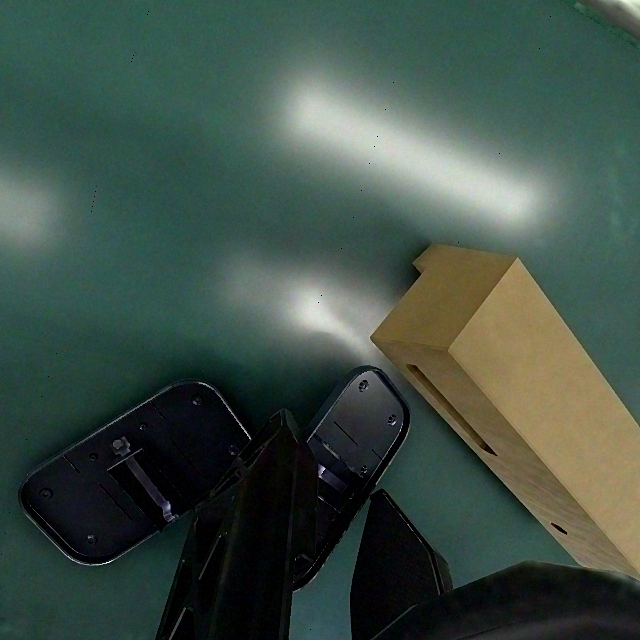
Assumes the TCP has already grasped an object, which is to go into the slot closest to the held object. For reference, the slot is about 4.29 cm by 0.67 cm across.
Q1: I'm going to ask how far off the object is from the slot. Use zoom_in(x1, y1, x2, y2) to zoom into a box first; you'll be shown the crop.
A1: zoom_in(250, 260, 570, 580)
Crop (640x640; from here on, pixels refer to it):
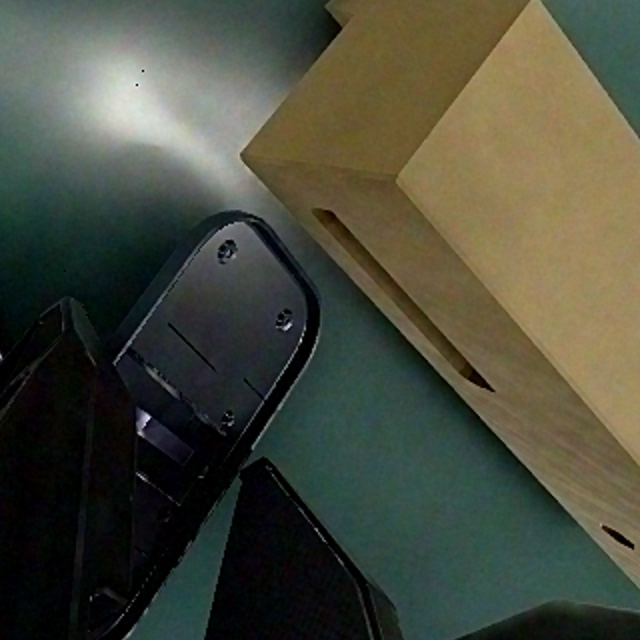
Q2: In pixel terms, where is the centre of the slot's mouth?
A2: (403, 302)
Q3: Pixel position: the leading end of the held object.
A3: (285, 253)
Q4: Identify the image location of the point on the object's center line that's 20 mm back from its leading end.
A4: (215, 355)
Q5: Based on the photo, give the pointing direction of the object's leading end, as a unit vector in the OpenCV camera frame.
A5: [0.59, -0.76, 0.27]
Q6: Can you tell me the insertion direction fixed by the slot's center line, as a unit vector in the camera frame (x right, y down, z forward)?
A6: [0.64, -0.73, 0.25]
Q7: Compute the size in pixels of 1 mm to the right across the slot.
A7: 7.1
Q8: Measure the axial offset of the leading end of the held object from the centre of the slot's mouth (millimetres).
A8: 2.8
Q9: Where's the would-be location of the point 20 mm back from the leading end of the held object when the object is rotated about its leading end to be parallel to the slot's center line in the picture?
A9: (209, 350)
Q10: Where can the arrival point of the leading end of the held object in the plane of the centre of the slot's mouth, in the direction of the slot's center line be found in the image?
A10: (295, 239)
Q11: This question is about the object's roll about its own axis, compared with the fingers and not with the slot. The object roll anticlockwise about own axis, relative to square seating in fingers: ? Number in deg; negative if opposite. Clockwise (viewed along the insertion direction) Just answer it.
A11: -21
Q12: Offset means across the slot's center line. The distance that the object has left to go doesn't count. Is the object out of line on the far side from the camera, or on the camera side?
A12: On the far side from the camera, 8.7 mm.
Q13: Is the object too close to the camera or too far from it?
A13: Too far
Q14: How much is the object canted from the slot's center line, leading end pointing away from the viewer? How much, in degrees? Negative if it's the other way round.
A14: 0
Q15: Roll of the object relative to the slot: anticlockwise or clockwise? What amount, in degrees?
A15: 20° clockwise
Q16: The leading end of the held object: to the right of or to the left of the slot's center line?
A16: Left
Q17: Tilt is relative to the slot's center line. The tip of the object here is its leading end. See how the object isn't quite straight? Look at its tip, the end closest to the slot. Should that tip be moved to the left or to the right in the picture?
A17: Right
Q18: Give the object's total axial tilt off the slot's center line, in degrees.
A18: 3
